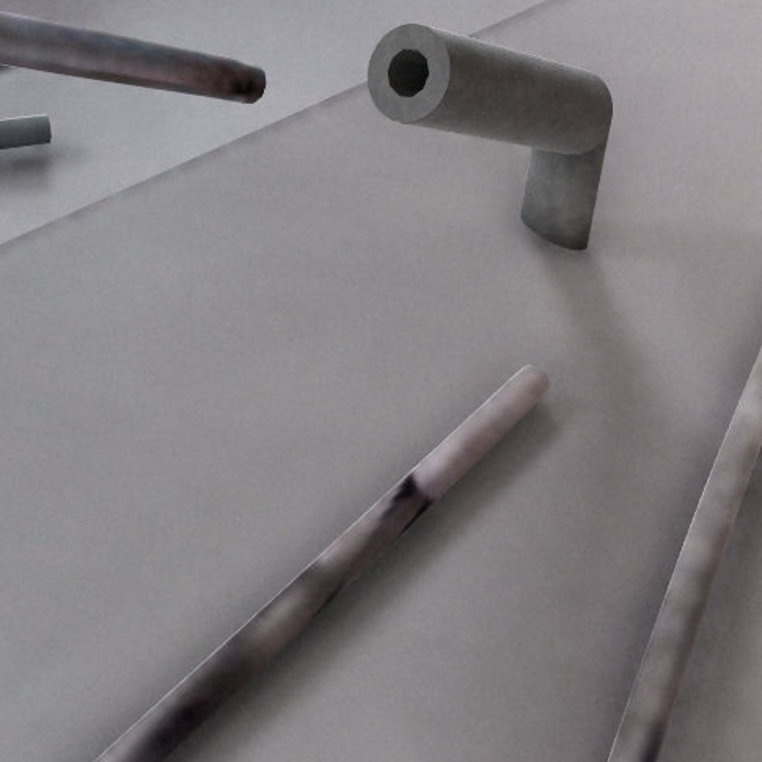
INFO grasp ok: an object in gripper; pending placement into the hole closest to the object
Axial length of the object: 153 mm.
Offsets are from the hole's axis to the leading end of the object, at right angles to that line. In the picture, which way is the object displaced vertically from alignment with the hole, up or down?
Down

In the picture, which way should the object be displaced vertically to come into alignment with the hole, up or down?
Up

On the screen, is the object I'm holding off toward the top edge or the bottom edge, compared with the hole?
bottom

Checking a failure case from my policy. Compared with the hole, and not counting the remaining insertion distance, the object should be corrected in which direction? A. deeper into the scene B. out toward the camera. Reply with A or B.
B
